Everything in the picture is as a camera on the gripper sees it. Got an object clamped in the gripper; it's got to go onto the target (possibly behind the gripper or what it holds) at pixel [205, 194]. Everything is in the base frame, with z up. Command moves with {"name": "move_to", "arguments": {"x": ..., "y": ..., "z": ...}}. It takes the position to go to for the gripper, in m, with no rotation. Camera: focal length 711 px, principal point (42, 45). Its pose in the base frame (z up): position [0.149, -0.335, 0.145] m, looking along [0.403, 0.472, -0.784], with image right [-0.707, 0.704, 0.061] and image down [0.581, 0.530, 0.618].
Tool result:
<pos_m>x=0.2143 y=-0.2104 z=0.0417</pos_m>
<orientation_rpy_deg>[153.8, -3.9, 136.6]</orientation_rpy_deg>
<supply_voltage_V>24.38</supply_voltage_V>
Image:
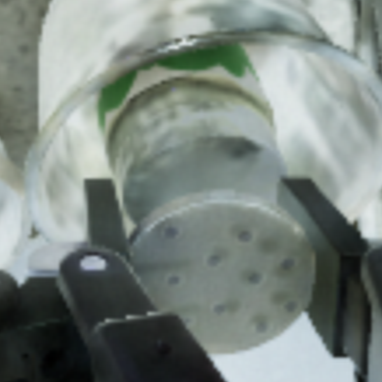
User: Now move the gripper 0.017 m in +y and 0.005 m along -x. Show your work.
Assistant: Now at x=0.2143 y=-0.2104 z=0.0417
Move by x=-0.0050 y=0.0170 z=0.0000
x: 0.2143 - 0.0050 = 0.2093
y: -0.2104 + 0.0170 = -0.1934
z: 0.0417 + 0.0000 = 0.0417
Answer: {"name": "move_to", "arguments": {"x": 0.2093, "y": -0.1934, "z": 0.0417}}
